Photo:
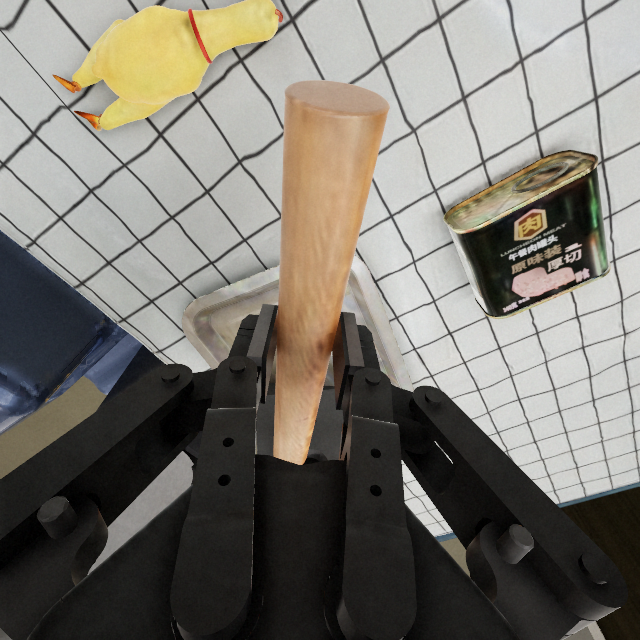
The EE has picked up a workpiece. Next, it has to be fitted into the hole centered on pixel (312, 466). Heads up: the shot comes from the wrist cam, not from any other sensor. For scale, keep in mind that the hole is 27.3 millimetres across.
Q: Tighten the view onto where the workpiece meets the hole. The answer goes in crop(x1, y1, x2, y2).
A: crop(230, 370, 360, 500)
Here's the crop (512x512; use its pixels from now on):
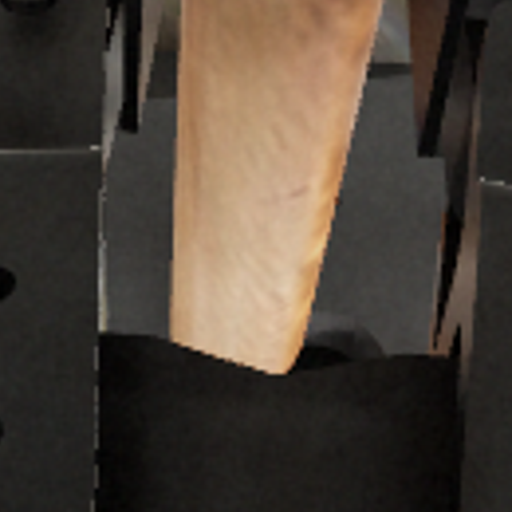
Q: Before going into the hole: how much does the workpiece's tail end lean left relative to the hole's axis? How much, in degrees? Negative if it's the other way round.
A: 1.1
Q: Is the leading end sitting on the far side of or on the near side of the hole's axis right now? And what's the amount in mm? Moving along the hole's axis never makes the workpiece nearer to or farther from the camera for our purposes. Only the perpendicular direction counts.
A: 0.8 mm to the far side
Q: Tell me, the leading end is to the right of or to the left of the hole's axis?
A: Left
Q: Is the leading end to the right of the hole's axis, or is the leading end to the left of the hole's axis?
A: Left
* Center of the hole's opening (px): [324, 380]
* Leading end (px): [238, 324]
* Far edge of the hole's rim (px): [340, 315]
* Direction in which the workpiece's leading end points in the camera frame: [-0.11, 0.66, 0.75]
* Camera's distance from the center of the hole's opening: 28.7 cm
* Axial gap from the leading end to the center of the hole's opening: 14.0 mm
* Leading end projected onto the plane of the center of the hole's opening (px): [233, 349]
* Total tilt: 1.3 degrees
